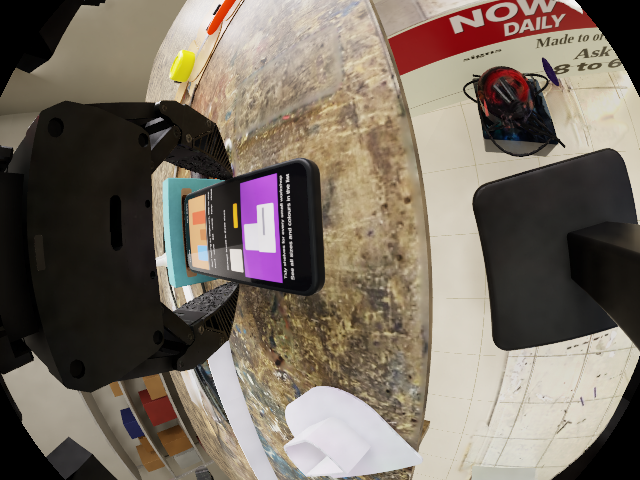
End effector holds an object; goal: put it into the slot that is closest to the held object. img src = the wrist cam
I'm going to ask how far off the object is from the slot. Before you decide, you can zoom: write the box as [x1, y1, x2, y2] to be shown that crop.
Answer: [170, 130, 380, 340]
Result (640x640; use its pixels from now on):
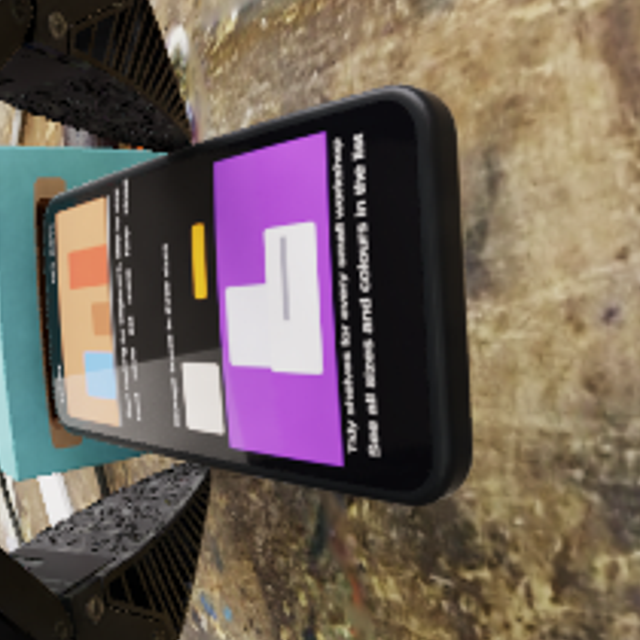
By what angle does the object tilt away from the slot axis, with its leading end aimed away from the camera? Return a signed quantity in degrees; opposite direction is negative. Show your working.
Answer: If it were straight, the object would be seen about 19° from end-on
It's seen about 24° from end-on
Its tail end leans 24 - 19 = 5° further from the camera, so its leading end points nearer to the camera
Answer: -5
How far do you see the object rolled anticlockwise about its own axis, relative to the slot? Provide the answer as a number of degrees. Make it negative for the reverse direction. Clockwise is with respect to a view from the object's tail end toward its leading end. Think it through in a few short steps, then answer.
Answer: Across its leading end, its midline runs from [53, 214] to [66, 415]
Matched to the slot, that would run from [52, 214] to [67, 414]
So it's rolled about 1° clockwise
Answer: -1
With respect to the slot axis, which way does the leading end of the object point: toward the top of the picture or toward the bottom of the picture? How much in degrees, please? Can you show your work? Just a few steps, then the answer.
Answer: Leading end at [57, 315]
50 mm back along its center line: [123, 310]
If it were straight, that would be at [111, 315]
The difference has a component of 4.2 px toward the top of the picture
At about 3.37 px/mm, that's 4.2 / 3.37 = 1.2 mm
Its tail end leans asin(1.2 / 50) = 1° that way, so its leading end points toward the bottom of the picture
Answer: Down, 1°
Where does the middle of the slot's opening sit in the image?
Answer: [54, 313]
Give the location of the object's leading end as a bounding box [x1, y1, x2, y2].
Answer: [42, 214, 76, 414]
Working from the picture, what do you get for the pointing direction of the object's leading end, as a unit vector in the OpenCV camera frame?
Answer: [-0.82, 0.00, 0.57]
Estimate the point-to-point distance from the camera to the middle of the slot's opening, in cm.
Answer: 27.5 cm
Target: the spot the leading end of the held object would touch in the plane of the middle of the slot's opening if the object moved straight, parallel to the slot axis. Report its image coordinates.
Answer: [55, 315]
